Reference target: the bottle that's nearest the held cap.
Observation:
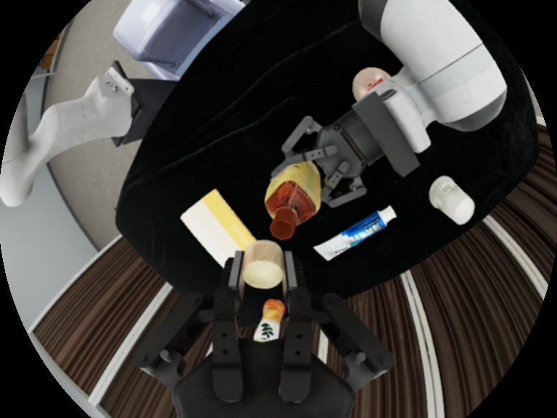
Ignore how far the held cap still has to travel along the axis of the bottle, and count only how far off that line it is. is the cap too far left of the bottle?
yes

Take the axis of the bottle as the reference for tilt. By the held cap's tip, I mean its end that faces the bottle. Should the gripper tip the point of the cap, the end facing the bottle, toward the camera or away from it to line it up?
Toward the camera

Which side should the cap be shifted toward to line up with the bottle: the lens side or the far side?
the lens side

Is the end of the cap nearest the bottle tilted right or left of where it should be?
left

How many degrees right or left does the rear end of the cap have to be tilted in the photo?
13° left.

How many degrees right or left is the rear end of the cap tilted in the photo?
13° right.
